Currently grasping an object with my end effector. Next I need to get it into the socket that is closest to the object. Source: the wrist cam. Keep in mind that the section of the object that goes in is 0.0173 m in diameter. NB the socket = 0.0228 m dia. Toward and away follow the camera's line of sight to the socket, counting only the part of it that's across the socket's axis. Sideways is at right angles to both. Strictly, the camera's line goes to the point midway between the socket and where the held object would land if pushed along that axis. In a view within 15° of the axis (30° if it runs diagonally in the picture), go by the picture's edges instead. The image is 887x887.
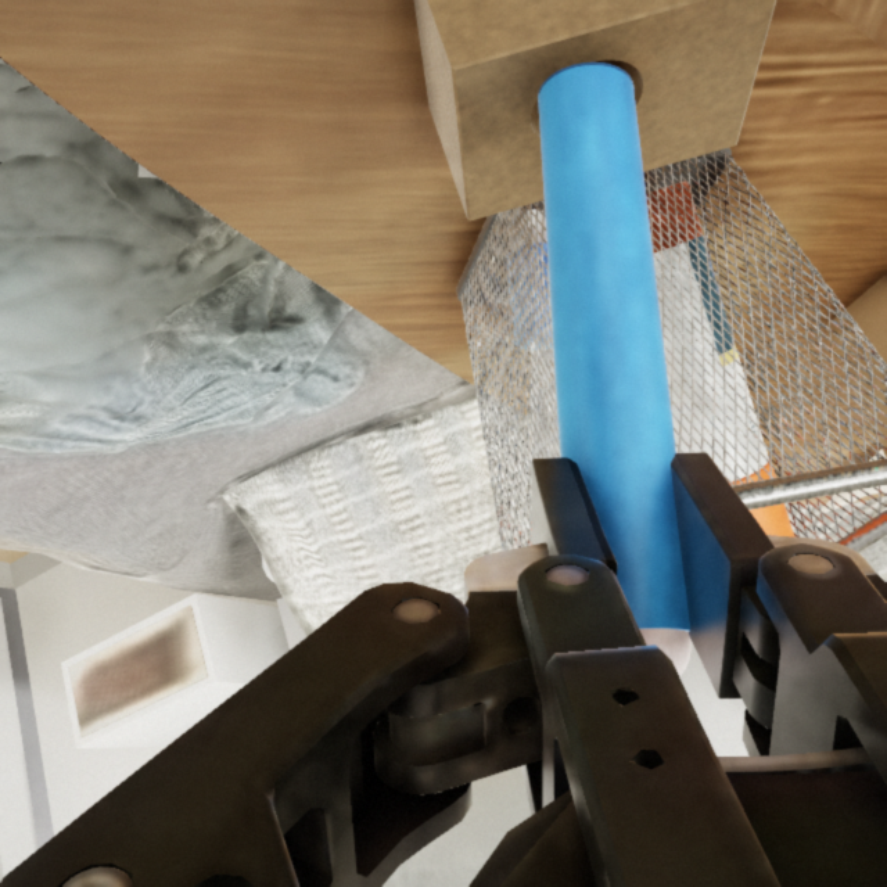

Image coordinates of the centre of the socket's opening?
[586, 104]
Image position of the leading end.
[585, 93]
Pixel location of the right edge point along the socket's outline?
[642, 77]
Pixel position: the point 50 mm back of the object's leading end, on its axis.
[608, 348]
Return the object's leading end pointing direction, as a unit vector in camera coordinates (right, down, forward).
[-0.03, -0.95, 0.32]
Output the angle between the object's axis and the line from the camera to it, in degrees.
53.8 deg
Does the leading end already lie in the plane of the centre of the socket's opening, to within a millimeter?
No
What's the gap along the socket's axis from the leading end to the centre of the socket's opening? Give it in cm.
0.7 cm
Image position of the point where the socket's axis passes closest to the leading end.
[599, 133]
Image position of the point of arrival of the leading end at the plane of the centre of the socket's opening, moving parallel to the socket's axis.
[572, 62]
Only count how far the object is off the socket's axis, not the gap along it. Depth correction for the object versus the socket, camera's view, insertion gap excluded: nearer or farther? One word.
farther
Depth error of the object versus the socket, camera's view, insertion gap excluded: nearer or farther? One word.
nearer
